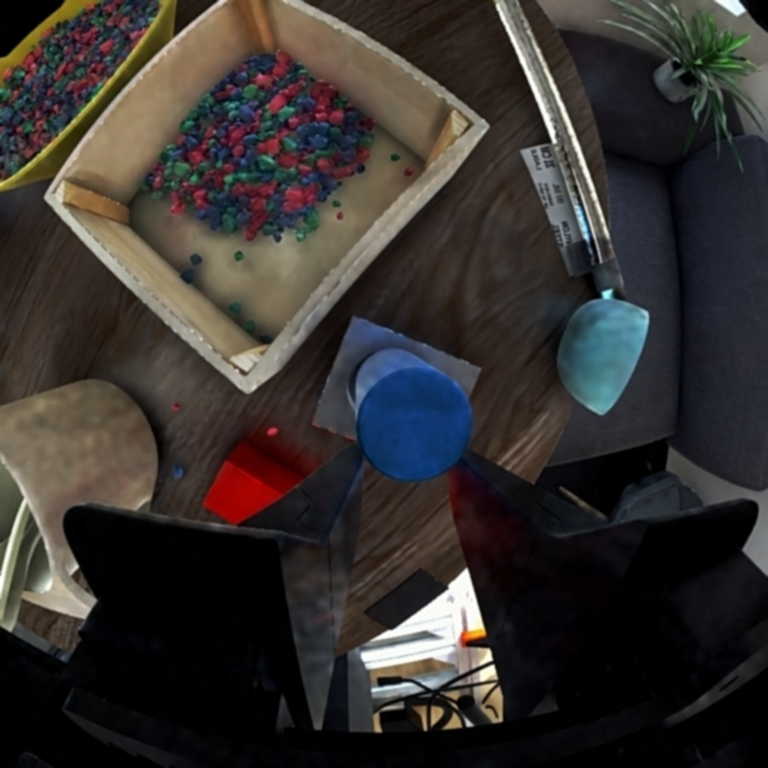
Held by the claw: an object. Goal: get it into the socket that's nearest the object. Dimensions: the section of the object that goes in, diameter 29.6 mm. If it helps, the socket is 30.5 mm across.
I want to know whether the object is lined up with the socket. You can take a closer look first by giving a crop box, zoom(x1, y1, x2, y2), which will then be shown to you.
zoom(310, 290, 460, 440)
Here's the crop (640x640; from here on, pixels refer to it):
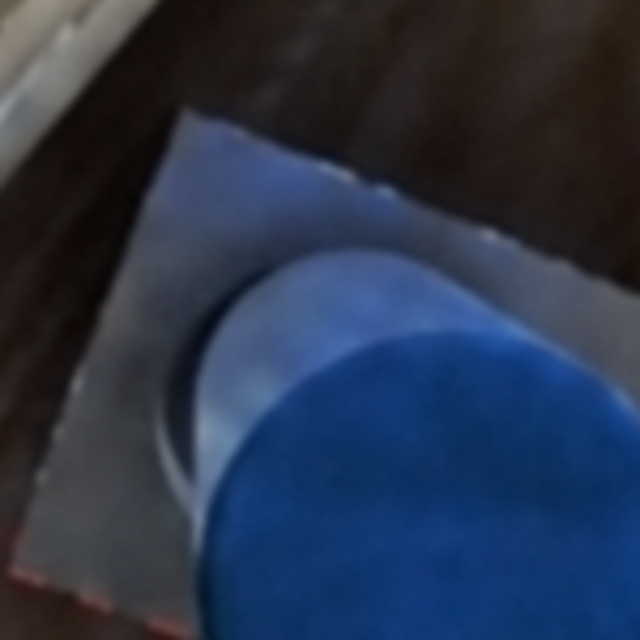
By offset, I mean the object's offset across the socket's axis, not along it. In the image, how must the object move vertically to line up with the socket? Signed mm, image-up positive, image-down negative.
-1.9 mm
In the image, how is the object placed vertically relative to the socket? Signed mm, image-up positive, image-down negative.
+1.9 mm
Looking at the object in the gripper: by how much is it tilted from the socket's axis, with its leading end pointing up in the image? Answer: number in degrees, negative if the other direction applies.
-1
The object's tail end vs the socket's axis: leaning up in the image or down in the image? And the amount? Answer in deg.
up, 1°
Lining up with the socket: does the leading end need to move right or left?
left
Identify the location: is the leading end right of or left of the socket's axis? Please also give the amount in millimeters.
right, 3.0 mm
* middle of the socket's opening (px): (319, 422)
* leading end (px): (353, 407)
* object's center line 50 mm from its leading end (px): (431, 540)
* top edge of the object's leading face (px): (354, 248)
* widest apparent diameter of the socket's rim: 322 px
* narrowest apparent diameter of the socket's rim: 313 px
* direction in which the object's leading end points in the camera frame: [-0.07, -0.16, 0.98]
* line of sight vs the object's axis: 11°
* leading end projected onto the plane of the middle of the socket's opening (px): (351, 402)
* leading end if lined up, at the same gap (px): (321, 427)
